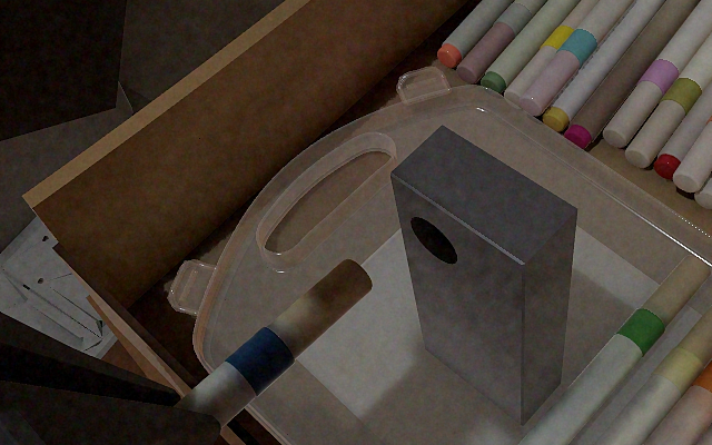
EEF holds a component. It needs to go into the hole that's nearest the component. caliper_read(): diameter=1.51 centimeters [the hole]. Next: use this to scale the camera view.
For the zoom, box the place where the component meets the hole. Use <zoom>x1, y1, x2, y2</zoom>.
<zoom>190, 120, 460, 390</zoom>
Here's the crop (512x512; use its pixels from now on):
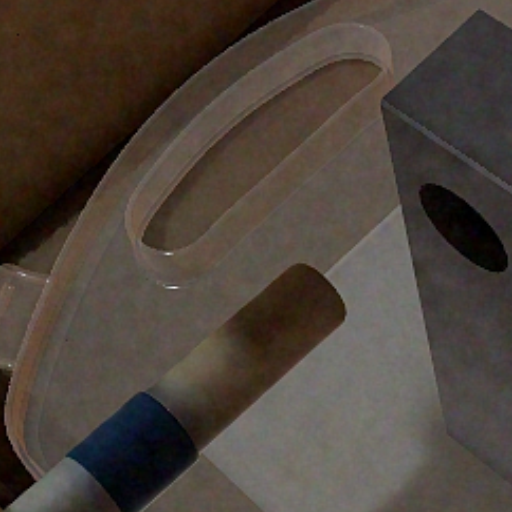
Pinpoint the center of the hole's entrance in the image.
x=463, y=228
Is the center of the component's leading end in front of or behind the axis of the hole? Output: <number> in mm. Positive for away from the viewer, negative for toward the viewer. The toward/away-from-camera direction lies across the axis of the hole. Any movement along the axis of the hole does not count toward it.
2.7
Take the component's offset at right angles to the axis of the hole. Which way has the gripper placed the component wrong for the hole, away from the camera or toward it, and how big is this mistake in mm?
Away from the camera, 2.7 mm.
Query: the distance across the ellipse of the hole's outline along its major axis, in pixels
119 px
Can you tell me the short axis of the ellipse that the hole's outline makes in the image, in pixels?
42 px
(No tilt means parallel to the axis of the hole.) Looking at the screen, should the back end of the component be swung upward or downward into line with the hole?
downward
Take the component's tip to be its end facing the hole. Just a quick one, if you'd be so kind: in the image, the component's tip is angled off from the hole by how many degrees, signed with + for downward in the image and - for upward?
+2°
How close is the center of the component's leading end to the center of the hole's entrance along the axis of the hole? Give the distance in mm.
18.3 mm
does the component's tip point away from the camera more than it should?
yes
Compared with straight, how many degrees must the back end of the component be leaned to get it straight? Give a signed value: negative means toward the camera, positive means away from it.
+5°
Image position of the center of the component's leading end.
x=322, y=289
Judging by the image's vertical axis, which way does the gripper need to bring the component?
Down
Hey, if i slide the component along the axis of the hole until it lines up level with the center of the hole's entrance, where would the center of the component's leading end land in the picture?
x=420, y=195
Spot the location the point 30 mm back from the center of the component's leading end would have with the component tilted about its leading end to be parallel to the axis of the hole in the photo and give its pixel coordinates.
x=149, y=455
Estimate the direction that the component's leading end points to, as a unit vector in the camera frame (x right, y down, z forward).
[0.70, -0.60, 0.39]
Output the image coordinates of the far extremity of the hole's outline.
x=447, y=242
